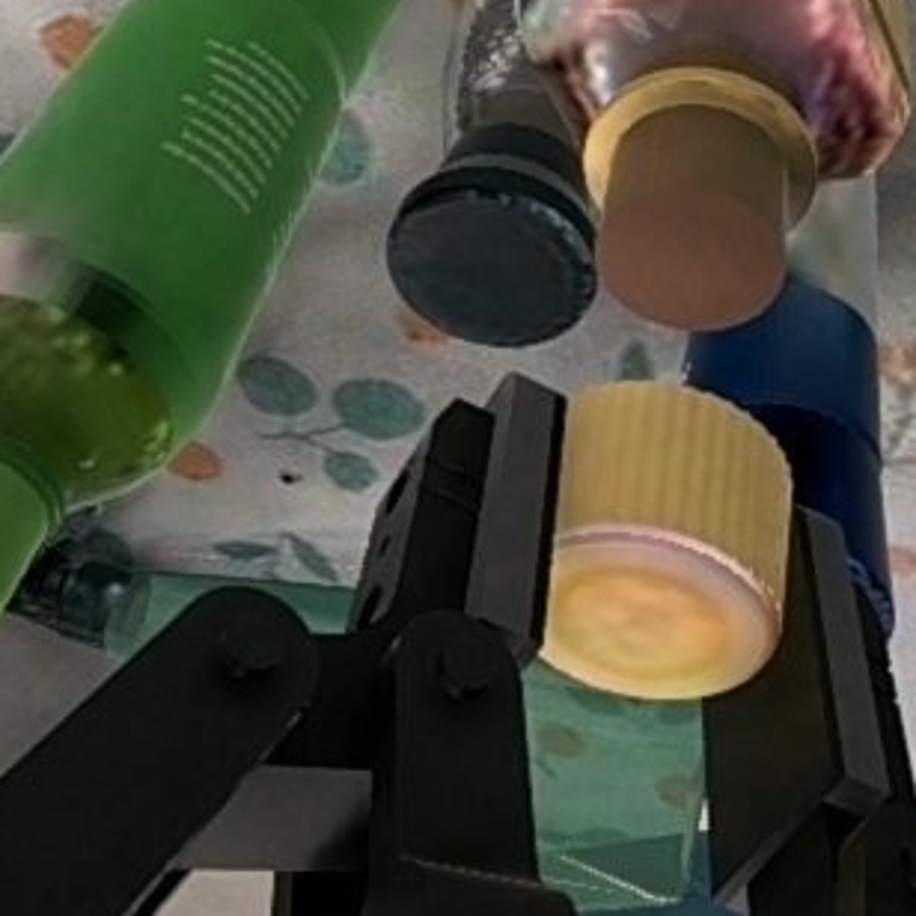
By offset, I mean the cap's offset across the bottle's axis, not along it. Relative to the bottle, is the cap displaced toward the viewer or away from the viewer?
Away from the viewer
